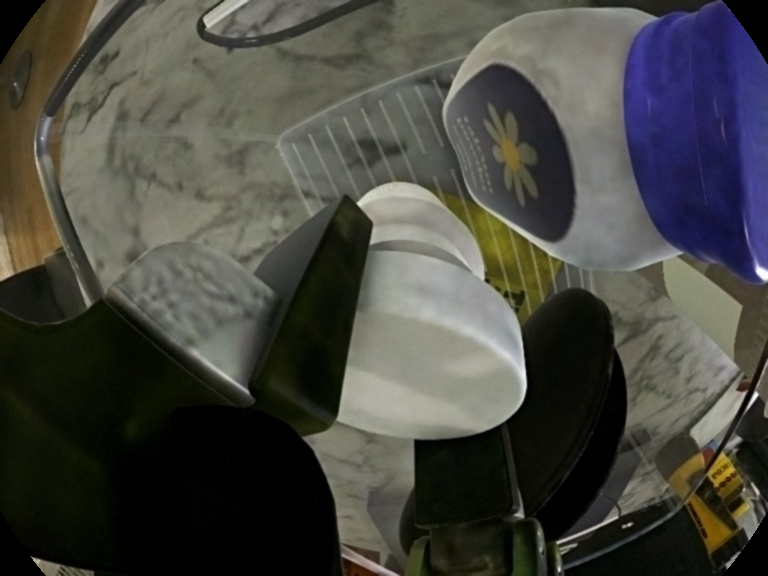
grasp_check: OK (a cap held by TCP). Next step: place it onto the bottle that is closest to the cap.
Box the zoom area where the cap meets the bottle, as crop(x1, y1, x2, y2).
crop(220, 170, 600, 550)
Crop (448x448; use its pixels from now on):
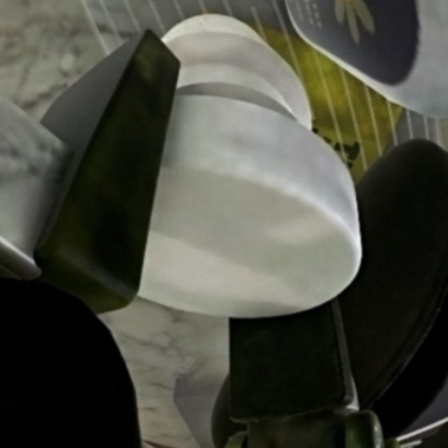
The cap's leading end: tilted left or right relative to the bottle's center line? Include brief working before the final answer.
Leading end at x=212, y=207
10 mm back along its center line: x=201, y=259
If it were straight, that would be at x=212, y=246
The difference has a component of 11.3 px left
At about 6.77 px/mm, that's 11.3 / 6.77 = 1.7 mm
Its rear end leans asin(1.7 / 10) = 10° that way, so its leading end points right
Answer: right
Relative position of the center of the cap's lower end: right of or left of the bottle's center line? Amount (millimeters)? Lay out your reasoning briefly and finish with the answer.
Leading end at x=212, y=207, bottle at x=213, y=183
Gap along the axis ≈ 11.0 mm
Pushed straight on, it lands at x=212, y=175
Its miss has a component of 1.1 px left
Scale that way ≈ 5.13 px/mm
Offset = 1.1 / 5.13 = 0.2 mm
Answer: left, 0.2 mm
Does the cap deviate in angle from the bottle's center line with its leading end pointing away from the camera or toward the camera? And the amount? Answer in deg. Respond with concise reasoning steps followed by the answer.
Leading end at x=212, y=207
10 mm back along its center line: x=201, y=259
If it were straight, that would be at x=212, y=246
The difference has a component of 16.8 px away from the camera
At about 4.96 px/mm, that's 16.8 / 4.96 = 3.4 mm
Its rear end leans asin(3.4 / 10) = 20° that way, so its leading end points toward the camera
Answer: toward, 20°
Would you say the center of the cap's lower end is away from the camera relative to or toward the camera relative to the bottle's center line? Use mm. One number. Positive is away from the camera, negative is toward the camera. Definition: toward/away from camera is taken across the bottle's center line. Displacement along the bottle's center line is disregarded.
-1.9
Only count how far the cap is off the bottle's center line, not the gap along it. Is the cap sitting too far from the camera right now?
No
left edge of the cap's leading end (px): x=85, y=187
